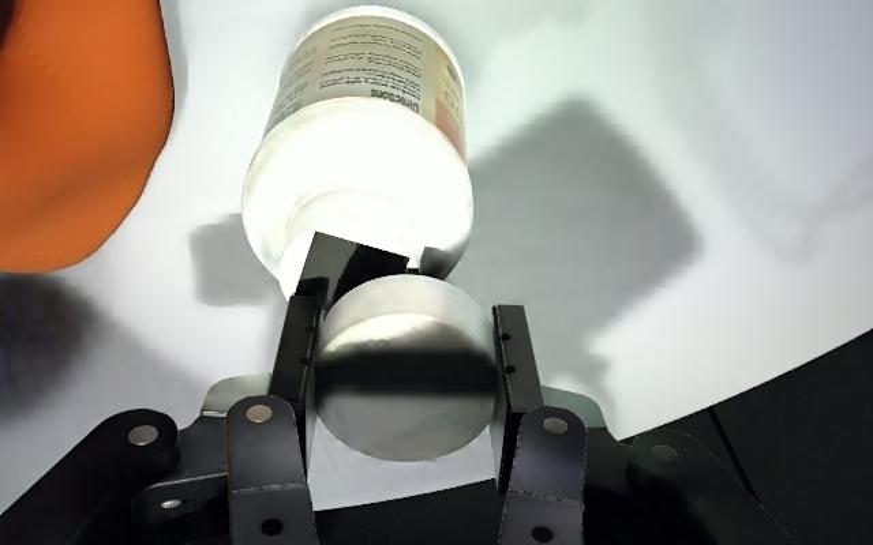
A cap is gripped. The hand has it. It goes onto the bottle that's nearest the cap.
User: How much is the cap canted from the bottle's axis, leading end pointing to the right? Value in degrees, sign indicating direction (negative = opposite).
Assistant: 0
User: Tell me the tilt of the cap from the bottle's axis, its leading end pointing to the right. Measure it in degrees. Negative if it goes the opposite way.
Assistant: 0
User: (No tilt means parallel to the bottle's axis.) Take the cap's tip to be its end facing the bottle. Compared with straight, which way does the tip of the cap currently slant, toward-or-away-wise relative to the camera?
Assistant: Away from the camera
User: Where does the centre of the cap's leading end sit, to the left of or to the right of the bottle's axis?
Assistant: right
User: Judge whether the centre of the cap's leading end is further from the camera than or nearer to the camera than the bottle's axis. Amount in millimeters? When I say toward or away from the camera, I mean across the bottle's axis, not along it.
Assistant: 12.9 mm further
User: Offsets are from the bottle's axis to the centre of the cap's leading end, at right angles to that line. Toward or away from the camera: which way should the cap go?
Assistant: Toward the camera
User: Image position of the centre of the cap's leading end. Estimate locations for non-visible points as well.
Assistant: [407, 349]
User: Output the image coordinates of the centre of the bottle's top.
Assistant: [349, 279]
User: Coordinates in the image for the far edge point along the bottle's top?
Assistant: [347, 332]
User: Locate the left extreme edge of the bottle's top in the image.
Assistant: [278, 274]
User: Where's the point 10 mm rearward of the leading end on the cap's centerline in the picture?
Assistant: [406, 377]
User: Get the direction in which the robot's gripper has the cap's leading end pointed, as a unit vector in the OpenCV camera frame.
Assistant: [-0.01, -0.52, 0.86]
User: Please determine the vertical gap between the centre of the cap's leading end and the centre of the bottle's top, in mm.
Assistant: 7.0
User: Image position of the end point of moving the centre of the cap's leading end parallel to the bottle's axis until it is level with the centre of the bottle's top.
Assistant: [408, 328]
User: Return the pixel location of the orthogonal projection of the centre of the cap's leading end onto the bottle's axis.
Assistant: [347, 300]
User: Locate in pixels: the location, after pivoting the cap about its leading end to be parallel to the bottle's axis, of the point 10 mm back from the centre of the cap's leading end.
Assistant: [406, 381]
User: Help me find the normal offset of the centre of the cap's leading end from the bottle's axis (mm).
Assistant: 18.9
